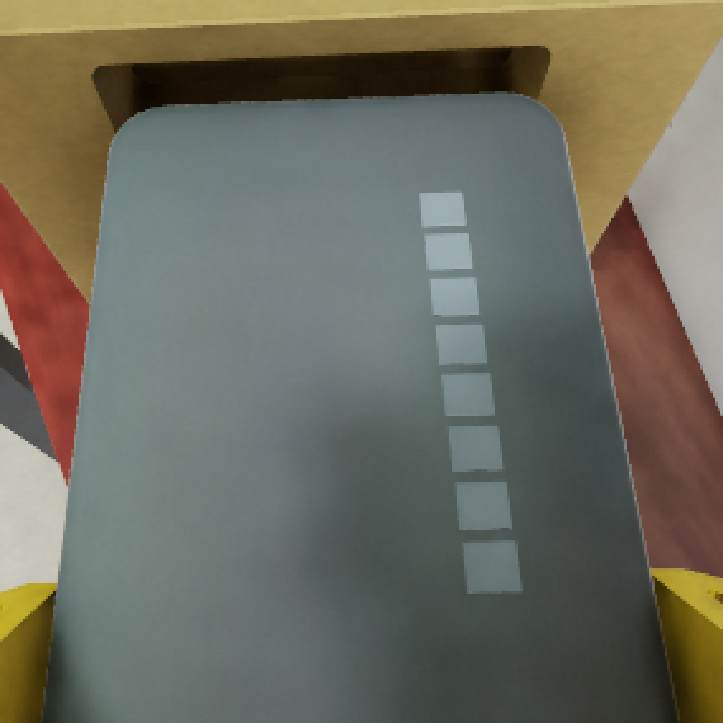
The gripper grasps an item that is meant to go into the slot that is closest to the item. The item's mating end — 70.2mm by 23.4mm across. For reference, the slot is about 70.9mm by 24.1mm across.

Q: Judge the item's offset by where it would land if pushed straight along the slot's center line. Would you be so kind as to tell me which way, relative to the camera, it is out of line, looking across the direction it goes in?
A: Away from the camera
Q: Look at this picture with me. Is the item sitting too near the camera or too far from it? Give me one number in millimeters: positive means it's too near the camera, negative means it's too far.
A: -5 mm
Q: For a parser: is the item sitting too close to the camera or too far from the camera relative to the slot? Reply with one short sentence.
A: It is too far from the camera.
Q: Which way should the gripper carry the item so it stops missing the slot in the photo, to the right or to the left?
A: It should carry it to the left.
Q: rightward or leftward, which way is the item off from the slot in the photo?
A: rightward
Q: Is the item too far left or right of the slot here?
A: right
